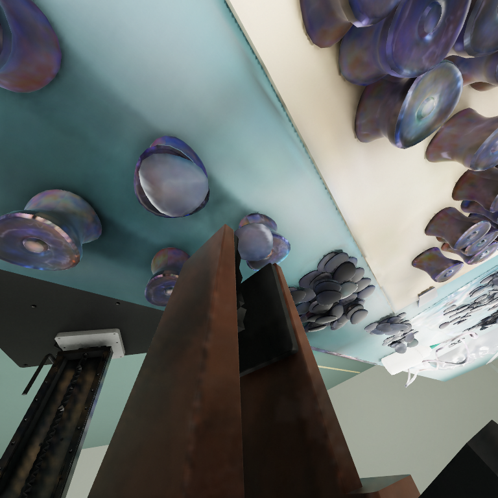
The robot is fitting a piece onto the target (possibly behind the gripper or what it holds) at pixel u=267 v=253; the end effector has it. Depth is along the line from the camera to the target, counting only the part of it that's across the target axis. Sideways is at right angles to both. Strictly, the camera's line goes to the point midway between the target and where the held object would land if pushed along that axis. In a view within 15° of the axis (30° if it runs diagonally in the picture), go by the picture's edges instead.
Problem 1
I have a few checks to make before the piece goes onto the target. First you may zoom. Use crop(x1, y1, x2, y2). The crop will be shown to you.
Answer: crop(140, 150, 290, 300)
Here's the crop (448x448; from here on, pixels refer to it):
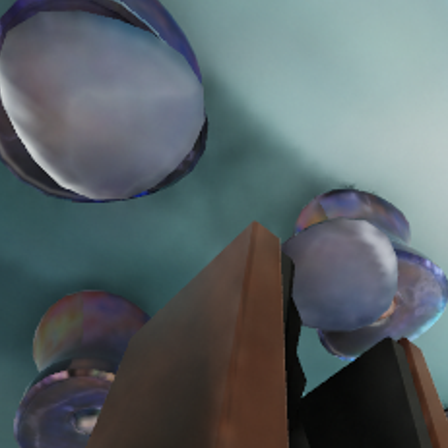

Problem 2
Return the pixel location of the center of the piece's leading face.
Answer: (331, 277)

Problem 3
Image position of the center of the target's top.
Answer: (381, 309)

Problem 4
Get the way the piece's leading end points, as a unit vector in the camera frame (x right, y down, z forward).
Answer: [-0.08, -0.64, 0.77]

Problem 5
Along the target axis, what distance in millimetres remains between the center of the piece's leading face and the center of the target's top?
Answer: 2.5 mm

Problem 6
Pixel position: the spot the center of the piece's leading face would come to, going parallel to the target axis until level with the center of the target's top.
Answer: (327, 267)

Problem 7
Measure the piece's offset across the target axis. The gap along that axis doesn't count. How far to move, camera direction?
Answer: 12.6 mm away from the camera.

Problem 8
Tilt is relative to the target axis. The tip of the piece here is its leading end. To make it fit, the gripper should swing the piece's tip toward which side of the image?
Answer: Left

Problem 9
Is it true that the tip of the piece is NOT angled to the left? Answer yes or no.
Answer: yes
